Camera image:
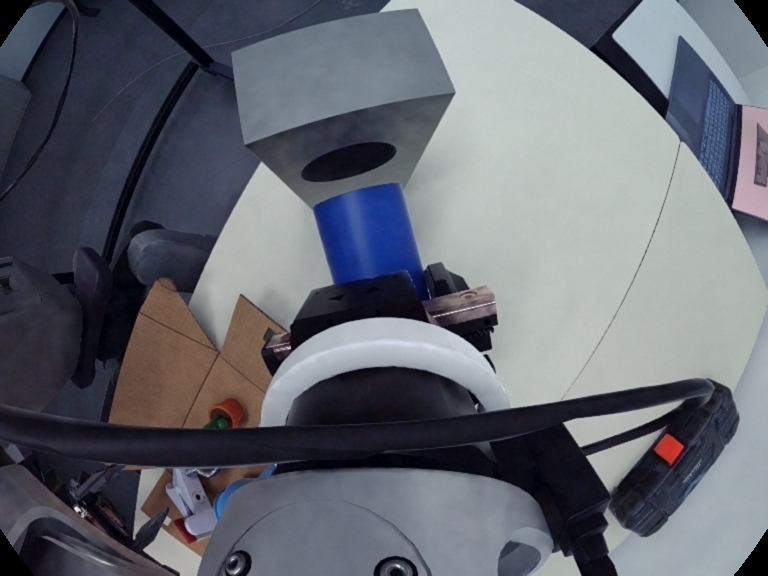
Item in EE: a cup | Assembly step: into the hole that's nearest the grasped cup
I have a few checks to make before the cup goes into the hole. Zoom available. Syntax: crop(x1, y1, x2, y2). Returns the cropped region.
crop(230, 110, 460, 340)
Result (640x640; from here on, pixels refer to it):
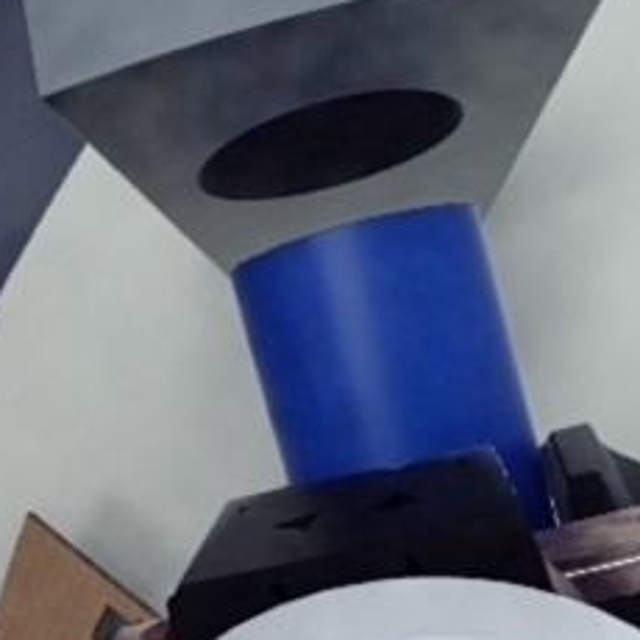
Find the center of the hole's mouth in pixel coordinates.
[331, 149]
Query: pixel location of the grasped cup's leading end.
[352, 240]
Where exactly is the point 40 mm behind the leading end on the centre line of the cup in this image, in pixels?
[405, 435]
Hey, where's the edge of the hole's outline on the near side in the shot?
[318, 102]
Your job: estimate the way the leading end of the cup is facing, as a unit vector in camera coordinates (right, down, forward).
[-0.25, -0.95, -0.18]
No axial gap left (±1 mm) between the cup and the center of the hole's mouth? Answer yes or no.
no
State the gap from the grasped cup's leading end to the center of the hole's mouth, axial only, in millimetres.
18 mm
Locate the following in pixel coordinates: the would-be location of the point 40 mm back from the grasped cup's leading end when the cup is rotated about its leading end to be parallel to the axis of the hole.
[407, 435]
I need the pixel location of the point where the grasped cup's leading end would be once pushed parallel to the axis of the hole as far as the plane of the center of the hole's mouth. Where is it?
[329, 157]
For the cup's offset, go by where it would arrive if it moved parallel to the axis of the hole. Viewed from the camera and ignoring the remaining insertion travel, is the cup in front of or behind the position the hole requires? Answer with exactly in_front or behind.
behind
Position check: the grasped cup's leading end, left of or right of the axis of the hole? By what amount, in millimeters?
left, 1 mm
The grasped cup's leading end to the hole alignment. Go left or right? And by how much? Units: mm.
right, 1 mm
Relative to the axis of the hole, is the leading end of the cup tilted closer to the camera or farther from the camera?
closer
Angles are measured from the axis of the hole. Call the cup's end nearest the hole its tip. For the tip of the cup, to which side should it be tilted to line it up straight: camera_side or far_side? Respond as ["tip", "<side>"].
["tip", "far_side"]
